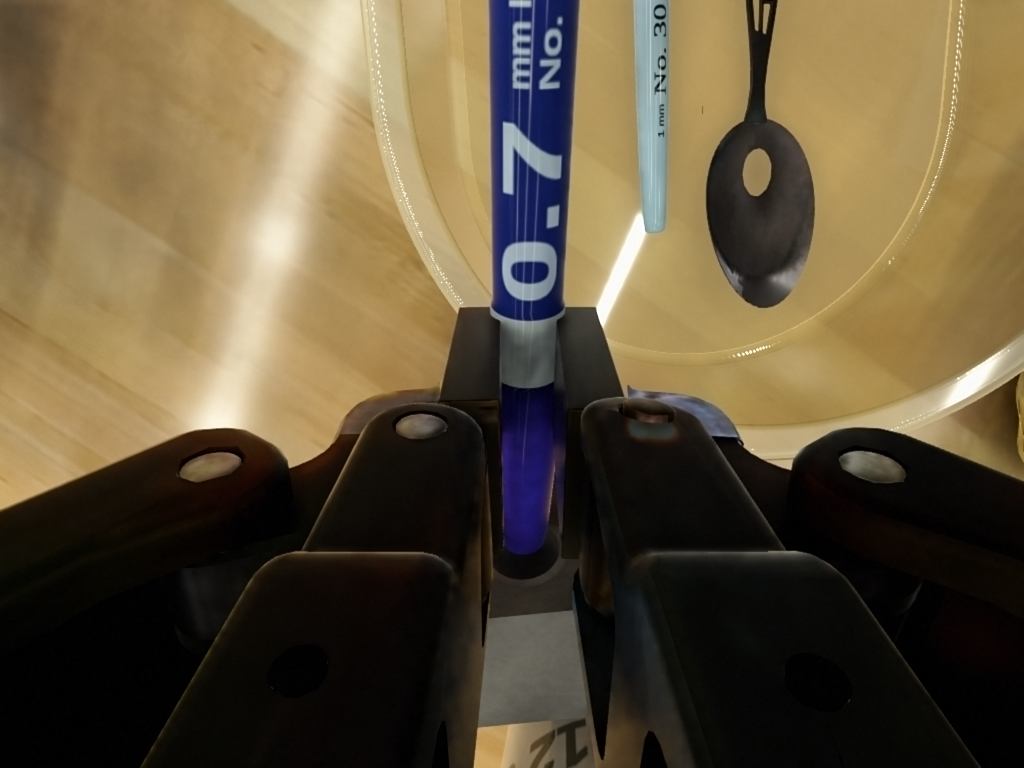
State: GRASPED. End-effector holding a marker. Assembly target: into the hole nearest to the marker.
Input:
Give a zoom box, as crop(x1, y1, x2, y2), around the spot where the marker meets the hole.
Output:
crop(320, 320, 630, 630)
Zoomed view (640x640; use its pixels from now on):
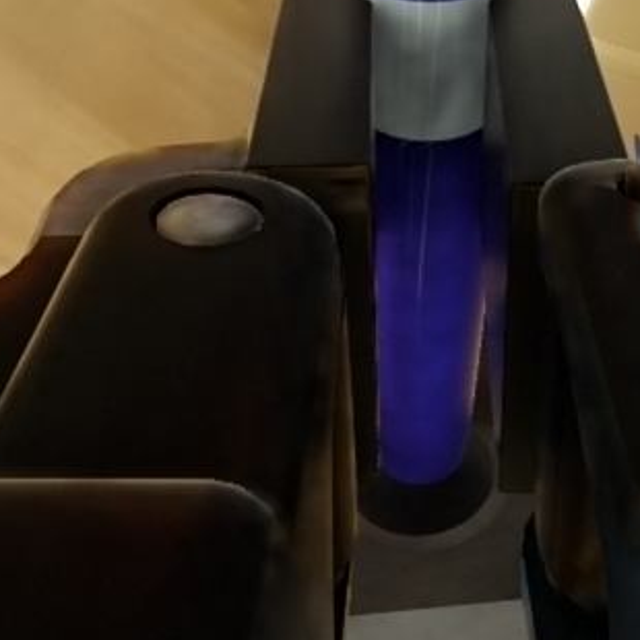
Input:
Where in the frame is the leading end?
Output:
(418, 447)
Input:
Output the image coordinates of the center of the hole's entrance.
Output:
(419, 471)
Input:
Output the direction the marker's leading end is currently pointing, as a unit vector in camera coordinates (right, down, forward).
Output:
[0.00, 0.81, 0.58]
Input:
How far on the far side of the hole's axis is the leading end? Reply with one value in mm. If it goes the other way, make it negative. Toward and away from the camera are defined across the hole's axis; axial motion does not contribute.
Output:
0.6
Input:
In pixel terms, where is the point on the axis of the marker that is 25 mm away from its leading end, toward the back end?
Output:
(422, 268)
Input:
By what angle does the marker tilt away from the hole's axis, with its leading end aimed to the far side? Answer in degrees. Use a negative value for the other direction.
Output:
0
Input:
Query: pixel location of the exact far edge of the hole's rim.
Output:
(414, 414)
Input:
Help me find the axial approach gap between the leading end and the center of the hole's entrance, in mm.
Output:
3.2 mm
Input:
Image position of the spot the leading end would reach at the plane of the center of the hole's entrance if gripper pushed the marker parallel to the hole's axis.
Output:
(420, 466)
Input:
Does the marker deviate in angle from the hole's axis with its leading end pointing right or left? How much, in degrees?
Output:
Left, 4°
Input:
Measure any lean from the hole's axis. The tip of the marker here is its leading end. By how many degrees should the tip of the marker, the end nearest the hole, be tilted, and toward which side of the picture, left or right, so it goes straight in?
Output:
4° to the right
